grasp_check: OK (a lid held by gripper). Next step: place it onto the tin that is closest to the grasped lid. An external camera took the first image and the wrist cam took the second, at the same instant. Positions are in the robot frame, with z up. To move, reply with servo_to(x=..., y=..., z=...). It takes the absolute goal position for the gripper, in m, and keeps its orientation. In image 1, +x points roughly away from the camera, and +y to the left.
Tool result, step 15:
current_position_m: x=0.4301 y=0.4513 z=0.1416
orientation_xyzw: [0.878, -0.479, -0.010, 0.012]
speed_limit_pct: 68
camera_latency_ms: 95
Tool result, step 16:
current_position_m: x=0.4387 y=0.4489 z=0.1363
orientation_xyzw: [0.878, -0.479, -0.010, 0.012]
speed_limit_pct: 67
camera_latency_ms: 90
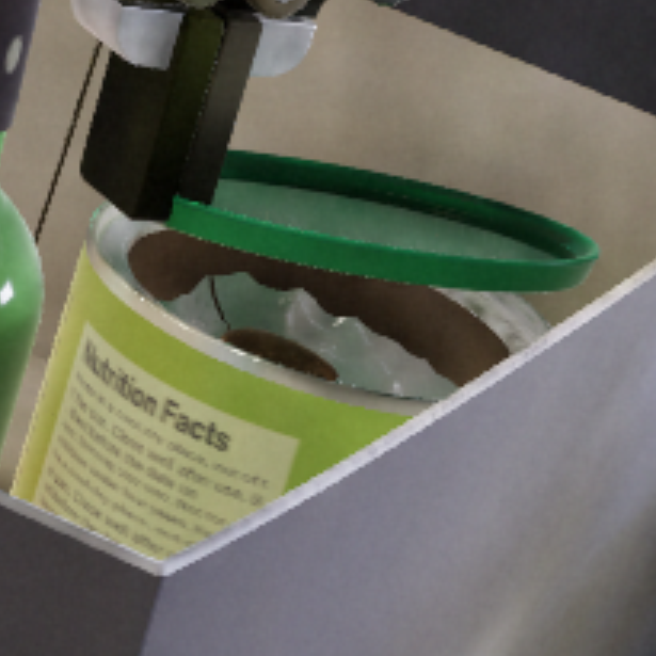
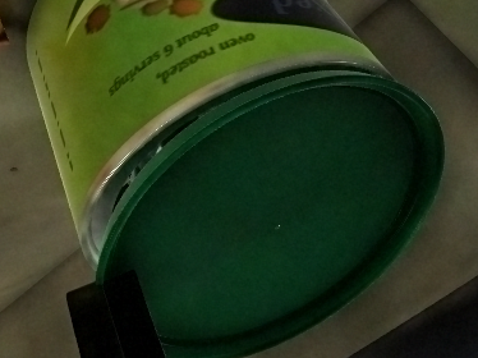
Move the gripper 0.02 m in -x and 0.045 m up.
servo_to(x=0.4187, y=0.4489, z=0.1813)

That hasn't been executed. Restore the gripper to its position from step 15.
servo_to(x=0.4301, y=0.4513, z=0.1416)

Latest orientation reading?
[0.878, -0.479, -0.010, 0.012]
